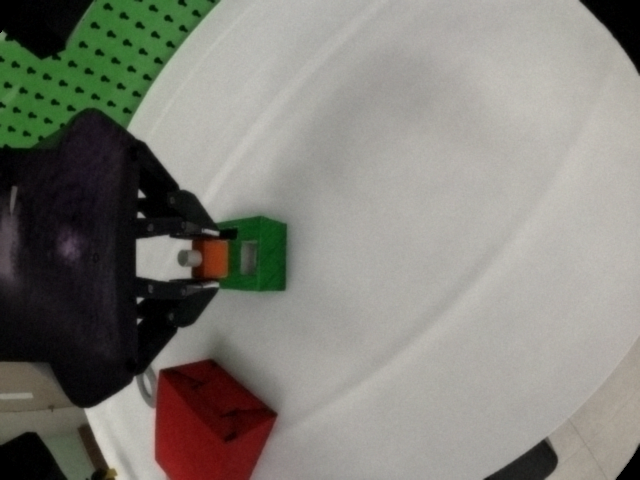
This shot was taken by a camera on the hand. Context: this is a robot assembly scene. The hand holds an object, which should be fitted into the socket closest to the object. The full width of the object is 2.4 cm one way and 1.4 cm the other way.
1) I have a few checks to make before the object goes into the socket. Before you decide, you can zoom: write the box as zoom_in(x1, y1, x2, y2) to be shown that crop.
zoom_in(160, 200, 290, 330)
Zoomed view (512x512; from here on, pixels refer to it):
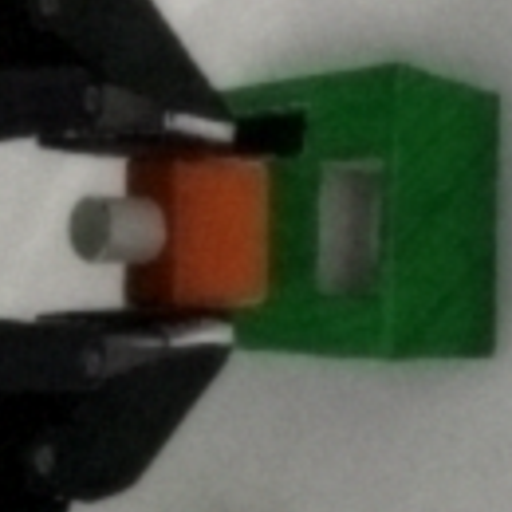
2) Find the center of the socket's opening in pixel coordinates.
[345, 227]
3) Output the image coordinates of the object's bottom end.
[244, 232]
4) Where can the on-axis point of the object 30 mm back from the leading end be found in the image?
[117, 229]
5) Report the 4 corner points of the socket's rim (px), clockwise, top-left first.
[318, 161], [380, 156], [375, 296], [313, 294]
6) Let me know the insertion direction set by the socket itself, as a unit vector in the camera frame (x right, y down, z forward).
[0.46, 0.13, 0.88]
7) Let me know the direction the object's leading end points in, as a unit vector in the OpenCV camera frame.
[0.34, 0.07, 0.94]
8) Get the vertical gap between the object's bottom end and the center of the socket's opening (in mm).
26 mm
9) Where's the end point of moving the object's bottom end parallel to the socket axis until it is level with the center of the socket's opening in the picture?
[345, 242]
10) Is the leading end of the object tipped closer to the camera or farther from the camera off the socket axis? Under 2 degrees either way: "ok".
Farther
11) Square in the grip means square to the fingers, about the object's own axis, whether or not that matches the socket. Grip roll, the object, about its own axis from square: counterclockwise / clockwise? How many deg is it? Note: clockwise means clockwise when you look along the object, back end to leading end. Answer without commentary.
0 degrees
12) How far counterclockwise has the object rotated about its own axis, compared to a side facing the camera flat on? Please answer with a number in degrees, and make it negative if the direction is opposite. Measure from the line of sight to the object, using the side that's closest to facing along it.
0
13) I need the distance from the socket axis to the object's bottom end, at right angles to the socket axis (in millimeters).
3 mm
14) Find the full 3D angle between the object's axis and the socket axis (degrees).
8 degrees
